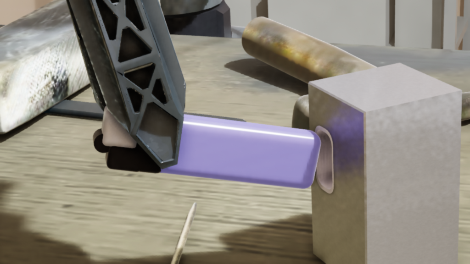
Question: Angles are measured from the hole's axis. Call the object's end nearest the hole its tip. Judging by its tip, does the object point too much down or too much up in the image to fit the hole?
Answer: down
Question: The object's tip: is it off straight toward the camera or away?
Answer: Toward, by 9°.
